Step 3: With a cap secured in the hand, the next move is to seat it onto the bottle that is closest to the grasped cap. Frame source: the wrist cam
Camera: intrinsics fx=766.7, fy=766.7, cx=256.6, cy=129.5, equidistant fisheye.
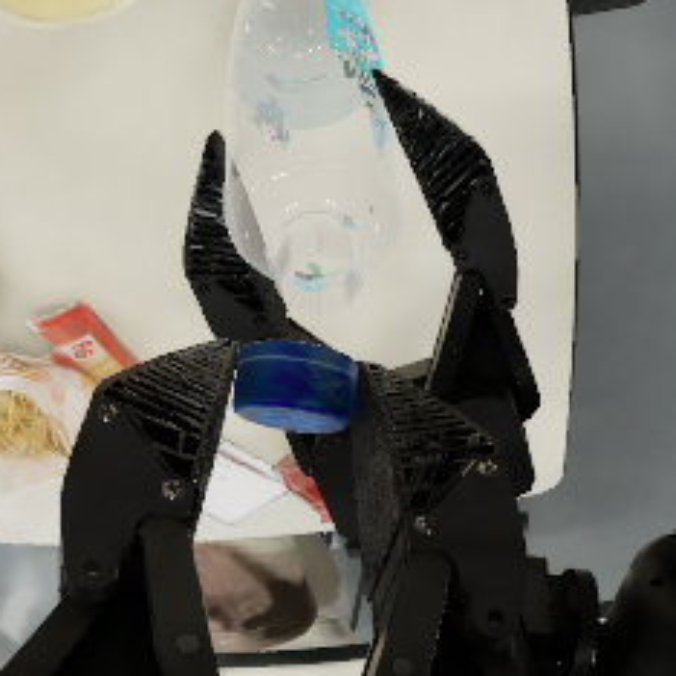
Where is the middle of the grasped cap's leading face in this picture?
[298, 359]
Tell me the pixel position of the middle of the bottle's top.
[319, 284]
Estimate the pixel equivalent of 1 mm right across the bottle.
3.5
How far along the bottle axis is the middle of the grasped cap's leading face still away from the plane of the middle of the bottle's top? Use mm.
29.2 mm
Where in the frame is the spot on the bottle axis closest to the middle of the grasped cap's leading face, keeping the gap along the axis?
[324, 359]
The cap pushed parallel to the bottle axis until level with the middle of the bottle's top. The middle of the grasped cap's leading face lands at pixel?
[296, 284]
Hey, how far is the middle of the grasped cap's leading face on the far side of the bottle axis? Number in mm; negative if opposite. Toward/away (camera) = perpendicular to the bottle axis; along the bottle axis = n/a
-0.5
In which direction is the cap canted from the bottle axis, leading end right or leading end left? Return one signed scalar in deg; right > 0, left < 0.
10
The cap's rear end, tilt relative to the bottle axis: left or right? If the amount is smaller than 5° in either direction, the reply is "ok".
left
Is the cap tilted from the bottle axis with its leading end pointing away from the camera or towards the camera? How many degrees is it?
towards, 25°
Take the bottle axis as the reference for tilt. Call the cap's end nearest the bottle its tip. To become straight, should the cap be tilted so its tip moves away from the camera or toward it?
It should be tilted so its tip moves away from the camera.
